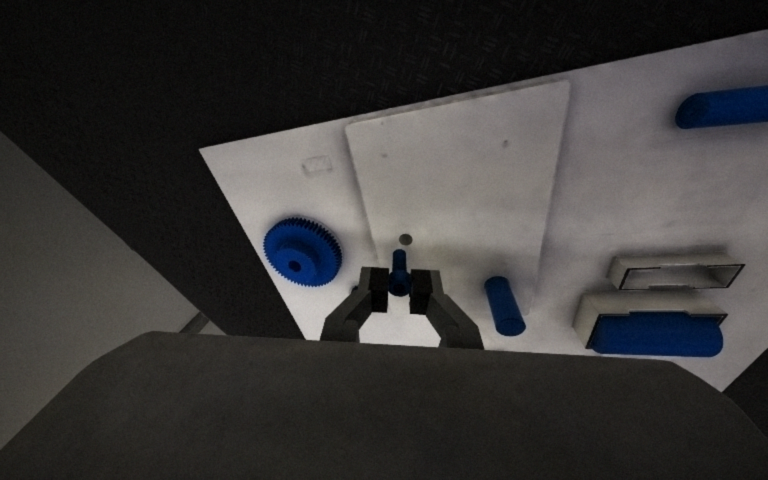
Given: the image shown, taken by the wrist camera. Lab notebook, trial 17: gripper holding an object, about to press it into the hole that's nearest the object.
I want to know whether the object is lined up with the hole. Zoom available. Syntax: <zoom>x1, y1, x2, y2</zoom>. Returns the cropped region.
<zoom>340, 230, 440, 330</zoom>
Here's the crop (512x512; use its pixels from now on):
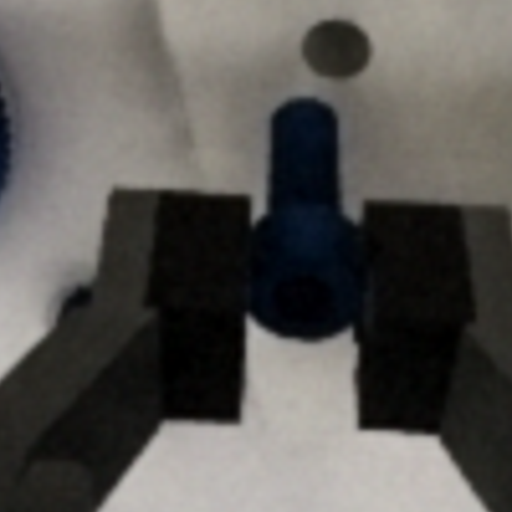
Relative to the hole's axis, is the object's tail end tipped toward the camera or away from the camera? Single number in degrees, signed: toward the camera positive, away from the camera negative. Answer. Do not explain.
-3.1
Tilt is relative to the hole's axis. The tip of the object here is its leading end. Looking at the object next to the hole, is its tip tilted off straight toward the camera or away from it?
Its tip is tilted off toward the camera.
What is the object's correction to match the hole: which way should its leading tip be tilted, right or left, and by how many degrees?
Right, 6.9 degrees
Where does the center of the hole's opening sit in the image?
[336, 50]
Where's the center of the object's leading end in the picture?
[304, 123]
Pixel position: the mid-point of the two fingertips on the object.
[304, 228]
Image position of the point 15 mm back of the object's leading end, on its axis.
[304, 211]
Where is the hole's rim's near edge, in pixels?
[341, 21]
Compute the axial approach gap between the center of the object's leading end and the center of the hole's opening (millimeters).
16.4
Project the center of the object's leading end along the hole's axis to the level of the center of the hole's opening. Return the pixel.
[317, 50]
